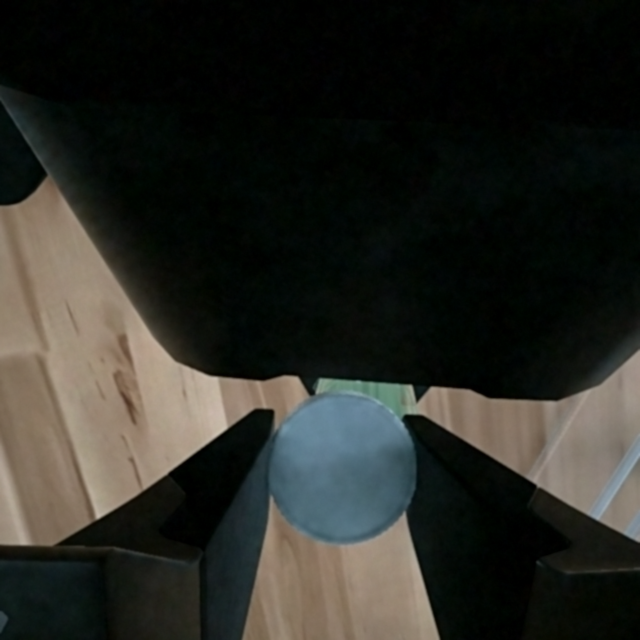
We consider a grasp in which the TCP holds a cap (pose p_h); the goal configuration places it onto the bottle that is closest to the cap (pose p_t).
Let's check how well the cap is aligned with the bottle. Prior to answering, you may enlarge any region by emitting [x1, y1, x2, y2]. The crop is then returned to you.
[190, 300, 460, 570]
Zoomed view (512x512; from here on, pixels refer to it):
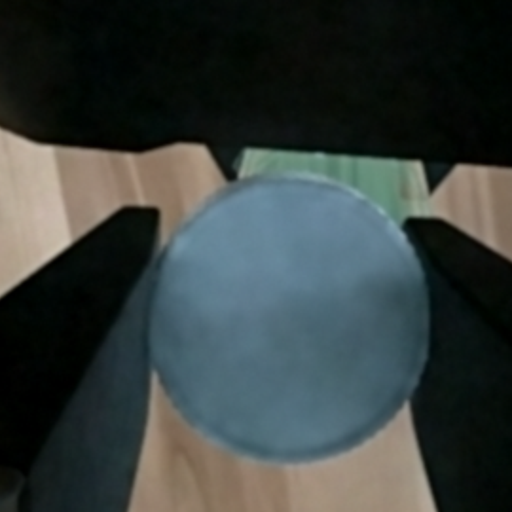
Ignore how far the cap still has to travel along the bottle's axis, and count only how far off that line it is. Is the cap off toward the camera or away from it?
away
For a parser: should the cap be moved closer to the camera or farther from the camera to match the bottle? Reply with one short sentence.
It should be moved closer to the camera.
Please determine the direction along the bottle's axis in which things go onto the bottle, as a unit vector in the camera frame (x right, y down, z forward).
[0.08, -0.23, 0.97]
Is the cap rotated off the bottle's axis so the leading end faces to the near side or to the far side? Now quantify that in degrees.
14° to the far side
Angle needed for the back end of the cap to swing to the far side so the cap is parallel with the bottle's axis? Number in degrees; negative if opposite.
14
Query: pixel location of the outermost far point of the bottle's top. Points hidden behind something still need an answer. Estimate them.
(325, 330)
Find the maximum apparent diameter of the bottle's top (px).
209
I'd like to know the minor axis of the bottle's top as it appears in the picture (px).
191
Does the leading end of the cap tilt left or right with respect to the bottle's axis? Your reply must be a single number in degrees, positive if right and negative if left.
-6
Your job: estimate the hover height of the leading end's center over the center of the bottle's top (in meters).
0.0141
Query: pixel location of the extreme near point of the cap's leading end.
(287, 169)
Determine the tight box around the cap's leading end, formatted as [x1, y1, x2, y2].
[149, 169, 420, 441]
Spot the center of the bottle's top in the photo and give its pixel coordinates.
(330, 235)
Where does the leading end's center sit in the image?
(285, 305)
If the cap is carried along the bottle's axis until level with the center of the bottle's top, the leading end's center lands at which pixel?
(290, 243)
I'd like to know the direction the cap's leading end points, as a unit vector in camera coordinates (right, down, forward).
[-0.03, 0.01, 1.00]
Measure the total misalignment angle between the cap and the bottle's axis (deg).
15
